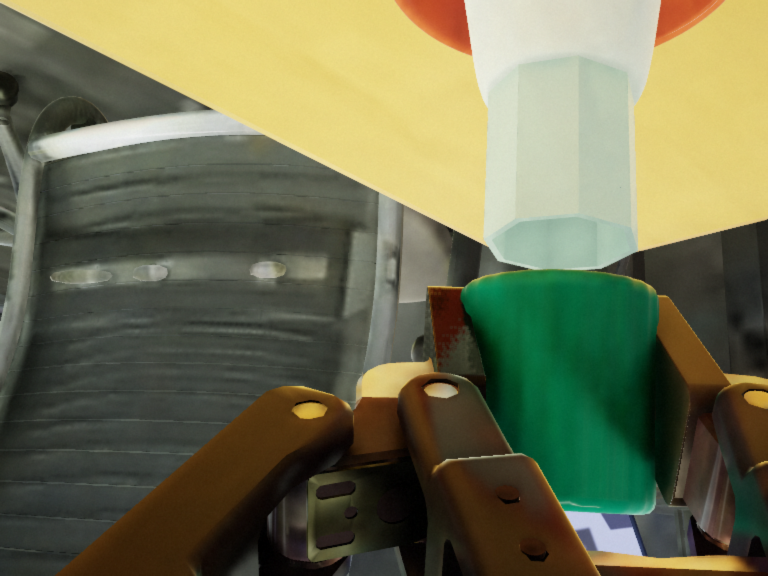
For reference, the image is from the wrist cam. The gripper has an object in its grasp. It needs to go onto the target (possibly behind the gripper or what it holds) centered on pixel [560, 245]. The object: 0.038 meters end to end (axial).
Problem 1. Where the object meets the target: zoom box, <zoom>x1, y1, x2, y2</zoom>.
<zoom>318, 126, 768, 576</zoom>
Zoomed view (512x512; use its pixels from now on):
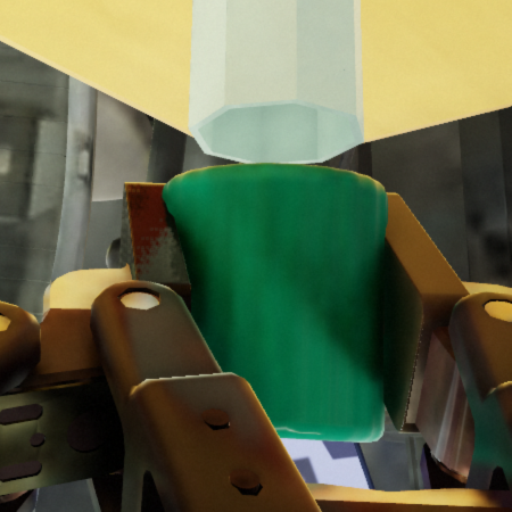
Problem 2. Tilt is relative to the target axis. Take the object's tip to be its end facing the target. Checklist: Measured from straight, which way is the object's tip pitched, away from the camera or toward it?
The tip is pitched 7° toward the camera.
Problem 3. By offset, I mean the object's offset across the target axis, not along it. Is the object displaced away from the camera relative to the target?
No
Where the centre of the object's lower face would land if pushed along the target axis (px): x=272, y=122
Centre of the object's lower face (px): x=272, y=185
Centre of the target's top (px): x=276, y=136
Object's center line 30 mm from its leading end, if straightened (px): x=273, y=376
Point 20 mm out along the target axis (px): x=276, y=251
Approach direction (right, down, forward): [0.06, -0.94, 0.34]
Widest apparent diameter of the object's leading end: 224 px
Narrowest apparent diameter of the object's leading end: 48 px
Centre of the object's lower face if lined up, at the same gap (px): x=276, y=197
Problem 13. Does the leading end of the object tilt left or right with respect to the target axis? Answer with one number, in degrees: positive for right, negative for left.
1
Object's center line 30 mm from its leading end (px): x=269, y=379
